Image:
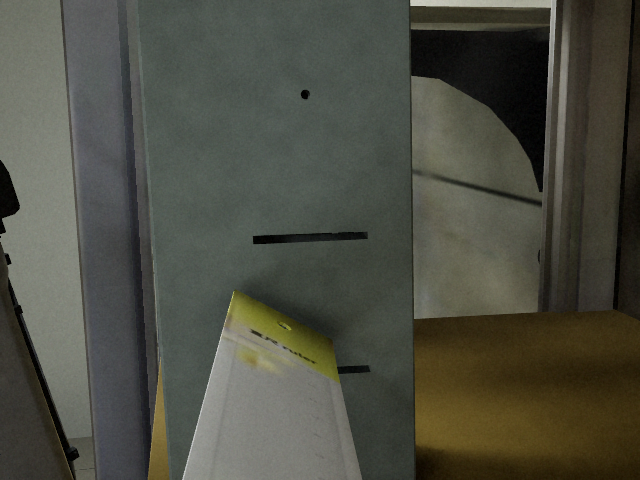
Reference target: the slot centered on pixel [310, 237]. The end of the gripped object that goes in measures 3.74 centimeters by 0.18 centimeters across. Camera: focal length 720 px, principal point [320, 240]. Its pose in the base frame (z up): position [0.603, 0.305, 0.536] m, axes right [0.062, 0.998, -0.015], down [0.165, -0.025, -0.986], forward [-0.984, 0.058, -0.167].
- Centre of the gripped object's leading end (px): [283, 316]
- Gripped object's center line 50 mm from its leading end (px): [284, 367]
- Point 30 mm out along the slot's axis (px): [315, 253]
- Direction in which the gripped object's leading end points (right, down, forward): [-0.05, -0.17, 0.98]

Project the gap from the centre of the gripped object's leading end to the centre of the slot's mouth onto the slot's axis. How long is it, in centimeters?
Hard to tell from nearly end-on: roughly 0 to 1.6 cm. A side view would help.
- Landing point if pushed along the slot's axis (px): [283, 314]

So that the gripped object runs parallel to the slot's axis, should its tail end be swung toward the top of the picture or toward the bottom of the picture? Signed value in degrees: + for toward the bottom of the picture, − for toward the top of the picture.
0

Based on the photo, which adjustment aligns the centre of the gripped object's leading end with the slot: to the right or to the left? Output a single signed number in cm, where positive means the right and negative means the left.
0.9

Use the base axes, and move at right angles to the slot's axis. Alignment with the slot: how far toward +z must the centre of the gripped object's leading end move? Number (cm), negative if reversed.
2.6

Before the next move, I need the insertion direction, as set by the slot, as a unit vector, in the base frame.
[-1.00, 0.00, 0.00]

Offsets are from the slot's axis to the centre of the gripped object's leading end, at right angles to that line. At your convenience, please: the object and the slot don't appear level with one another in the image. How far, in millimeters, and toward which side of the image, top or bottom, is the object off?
Toward the bottom, 26 mm

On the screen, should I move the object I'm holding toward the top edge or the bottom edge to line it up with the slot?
top

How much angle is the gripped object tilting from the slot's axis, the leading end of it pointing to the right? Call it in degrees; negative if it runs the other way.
0

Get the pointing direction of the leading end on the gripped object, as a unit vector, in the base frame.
[-1.00, 0.01, 0.01]

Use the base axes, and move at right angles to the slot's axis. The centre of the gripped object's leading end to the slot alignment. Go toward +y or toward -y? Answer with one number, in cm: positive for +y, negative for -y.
1.0

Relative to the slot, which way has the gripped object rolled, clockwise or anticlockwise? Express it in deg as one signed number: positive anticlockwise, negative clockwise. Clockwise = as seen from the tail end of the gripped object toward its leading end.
-31
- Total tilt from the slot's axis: 1°
